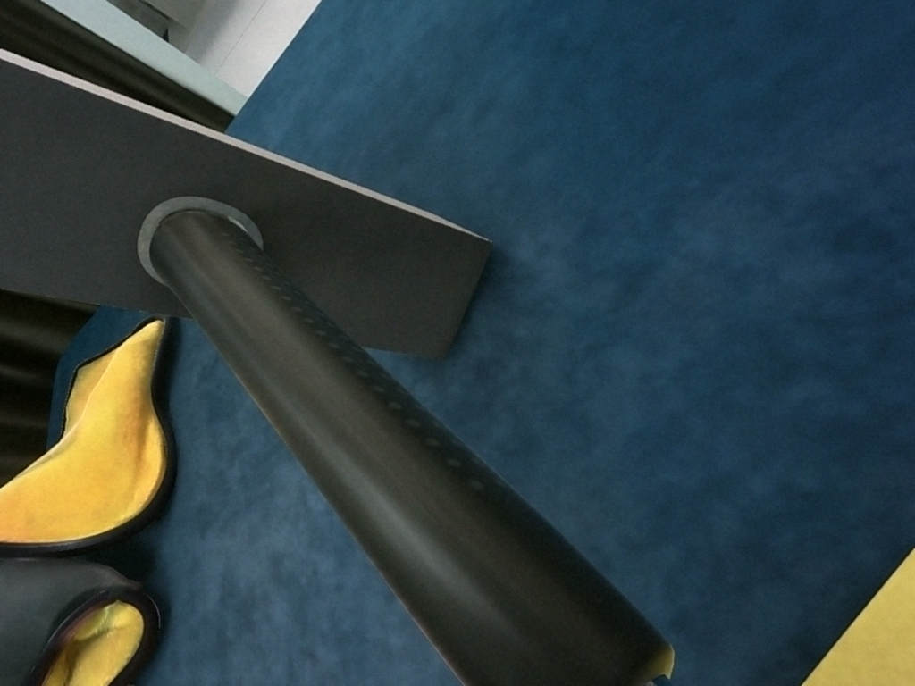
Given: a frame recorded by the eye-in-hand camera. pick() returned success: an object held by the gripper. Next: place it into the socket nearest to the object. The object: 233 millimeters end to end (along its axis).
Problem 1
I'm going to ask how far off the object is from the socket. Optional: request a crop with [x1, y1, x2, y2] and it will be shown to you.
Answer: [30, 140, 370, 480]
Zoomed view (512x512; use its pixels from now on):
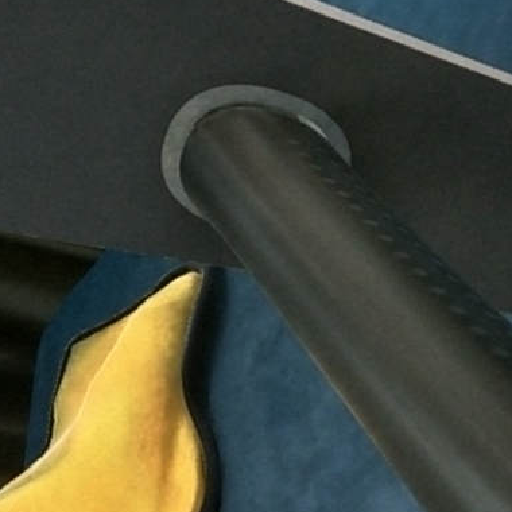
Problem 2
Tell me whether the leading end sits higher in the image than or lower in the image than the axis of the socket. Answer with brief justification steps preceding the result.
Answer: Leading end at (254, 163), socket at (261, 163)
Gap along the axis ≈ 8.0 mm
Pushed straight in, it lands at (241, 148)
Its miss has a component of 18.3 px toward the top of the picture
Scale that way ≈ 5.84 px/mm
Offset = 18.3 / 5.84 = 3.1 mm
=> Higher
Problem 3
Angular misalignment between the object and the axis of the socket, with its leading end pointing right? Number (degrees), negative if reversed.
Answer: -1
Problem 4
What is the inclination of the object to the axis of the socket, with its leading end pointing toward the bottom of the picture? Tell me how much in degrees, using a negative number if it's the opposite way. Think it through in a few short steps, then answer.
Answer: Leading end at (254, 163)
50 mm back along its center line: (386, 311)
If it were straight, that would be at (372, 289)
The difference has a component of 25.7 px toward the bottom of the picture
At about 7.24 px/mm, that's 25.7 / 7.24 = 3.5 mm
Its back end leans asin(3.5 / 50) = 4° that way, so its leading end points toward the top of the picture
=> -4
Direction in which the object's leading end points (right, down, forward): [-0.60, -0.46, 0.65]
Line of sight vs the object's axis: 27°
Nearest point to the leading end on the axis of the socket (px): (276, 178)
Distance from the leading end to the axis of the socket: 4.1 mm
